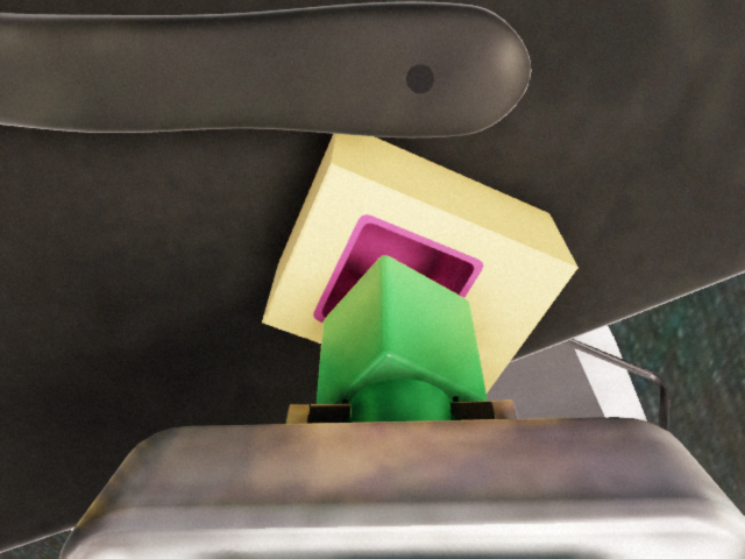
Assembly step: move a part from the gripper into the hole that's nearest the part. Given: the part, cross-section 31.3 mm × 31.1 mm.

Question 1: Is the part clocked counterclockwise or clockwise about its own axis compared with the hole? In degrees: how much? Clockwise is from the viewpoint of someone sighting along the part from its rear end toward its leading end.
clockwise, 10.9 degrees
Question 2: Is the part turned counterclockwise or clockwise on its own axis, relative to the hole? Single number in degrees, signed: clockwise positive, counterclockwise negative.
10.9
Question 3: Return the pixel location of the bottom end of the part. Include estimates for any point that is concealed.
(395, 310)
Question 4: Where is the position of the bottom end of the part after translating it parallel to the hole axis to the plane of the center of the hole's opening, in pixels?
(395, 299)
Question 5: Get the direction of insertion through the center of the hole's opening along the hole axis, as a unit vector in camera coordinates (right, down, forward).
[0.01, -0.53, 0.85]
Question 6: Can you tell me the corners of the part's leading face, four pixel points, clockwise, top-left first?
(383, 250), (473, 300), (406, 362), (320, 320)
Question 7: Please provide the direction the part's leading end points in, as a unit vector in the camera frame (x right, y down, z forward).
[0.00, -0.65, 0.76]
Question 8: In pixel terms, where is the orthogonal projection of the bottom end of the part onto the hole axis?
(396, 302)
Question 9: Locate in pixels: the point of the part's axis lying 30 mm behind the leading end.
(398, 393)
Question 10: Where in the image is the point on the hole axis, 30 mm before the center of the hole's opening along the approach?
(398, 356)
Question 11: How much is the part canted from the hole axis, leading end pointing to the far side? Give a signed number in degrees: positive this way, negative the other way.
-8.5
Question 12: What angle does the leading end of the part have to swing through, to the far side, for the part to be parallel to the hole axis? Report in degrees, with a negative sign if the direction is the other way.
8.5
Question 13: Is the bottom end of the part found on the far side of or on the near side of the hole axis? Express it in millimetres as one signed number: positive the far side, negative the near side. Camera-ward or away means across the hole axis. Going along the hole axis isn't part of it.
2.9
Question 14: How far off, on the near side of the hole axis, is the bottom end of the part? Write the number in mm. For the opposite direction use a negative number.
-2.9
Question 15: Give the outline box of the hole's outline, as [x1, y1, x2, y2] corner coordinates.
[319, 220, 477, 353]
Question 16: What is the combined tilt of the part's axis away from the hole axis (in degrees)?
8.5 degrees
